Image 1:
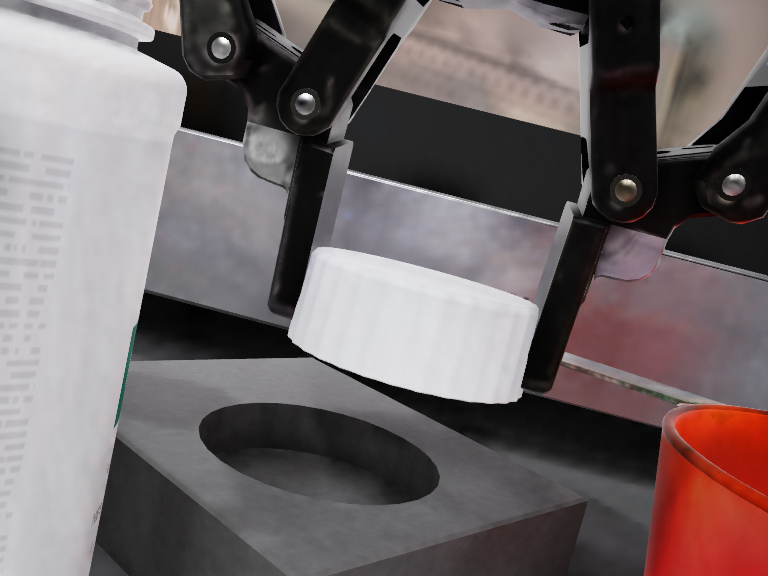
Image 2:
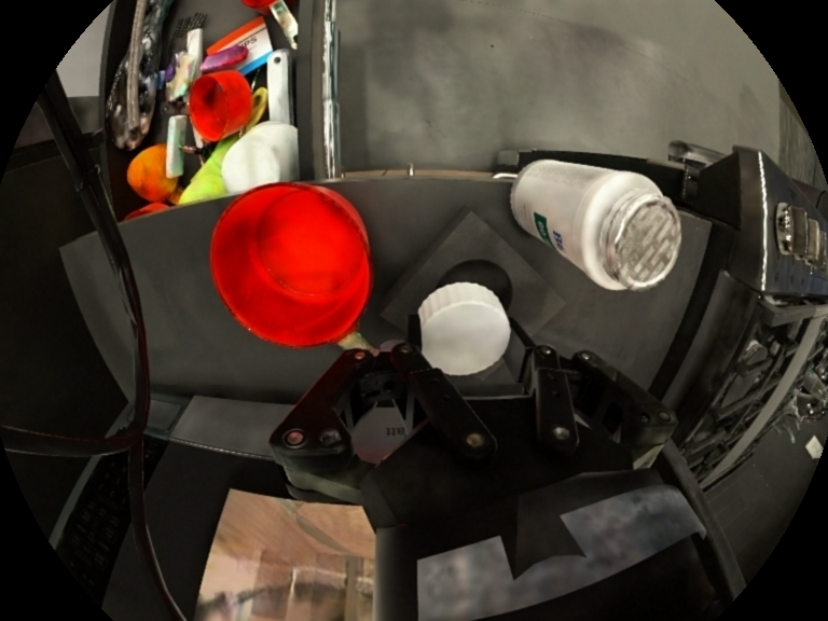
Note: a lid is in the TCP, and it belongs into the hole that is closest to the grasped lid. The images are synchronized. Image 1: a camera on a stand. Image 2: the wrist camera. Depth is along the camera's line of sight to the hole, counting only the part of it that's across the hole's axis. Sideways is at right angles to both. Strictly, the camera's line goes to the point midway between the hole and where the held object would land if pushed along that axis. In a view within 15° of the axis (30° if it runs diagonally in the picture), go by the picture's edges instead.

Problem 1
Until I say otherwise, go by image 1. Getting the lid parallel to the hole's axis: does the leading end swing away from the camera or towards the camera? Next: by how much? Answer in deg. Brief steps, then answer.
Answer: Leading end at (404, 362)
10 mm back along its center line: (416, 318)
If it were straight, that would be at (415, 318)
The difference has a component of 0.4 px away from the camera
At about 0.85 px/mm, that's 0.4 / 0.85 = 0.5 mm
Its tail end leans asin(0.5 / 10) = 3° that way, so its leading end points towards the camera
=> Away, 3 degrees
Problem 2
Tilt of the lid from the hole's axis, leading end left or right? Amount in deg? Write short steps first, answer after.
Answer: Leading end at (404, 362)
10 mm back along its center line: (416, 318)
If it were straight, that would be at (415, 318)
The difference has a component of 1.0 px right
At about 4.69 px/mm, that's 1.0 / 4.69 = 0.2 mm
Its tail end leans asin(0.2 / 10) = 1° that way, so its leading end points left
=> Left, 1 degree
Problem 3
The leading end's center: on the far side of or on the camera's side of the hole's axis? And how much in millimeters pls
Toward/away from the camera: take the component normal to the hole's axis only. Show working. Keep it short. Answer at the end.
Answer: Image 1: leading end at (404, 362), hole at (321, 447)
Image 2: leading end at (460, 321), hole at (474, 297)
Let g be the gap along the axis, d the offset away from image 1's camera, and s the offset to the right in image 1
s ≈ 13.0 mm
In image 1 it looks 21.3 mm out along the axis: 0.94 g + 0.35 d - 0.01 s = 21.3
In image 2 it looks 8.9 mm out along the axis: 0.51 g + 0.78 d - 0.37 s = 8.9
Solving: g = 21.5 mm, d = 3.5 mm
=> Far side, 3.5 mm
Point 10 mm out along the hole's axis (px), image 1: (331, 404)
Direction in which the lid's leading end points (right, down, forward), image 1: [-0.25, 0.96, 0.10]
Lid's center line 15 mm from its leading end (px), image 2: (464, 337)
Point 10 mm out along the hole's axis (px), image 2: (477, 305)
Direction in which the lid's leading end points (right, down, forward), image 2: [-0.03, -0.54, 0.84]
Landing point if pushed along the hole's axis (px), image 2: (454, 303)
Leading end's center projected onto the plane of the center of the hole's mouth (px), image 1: (380, 456)
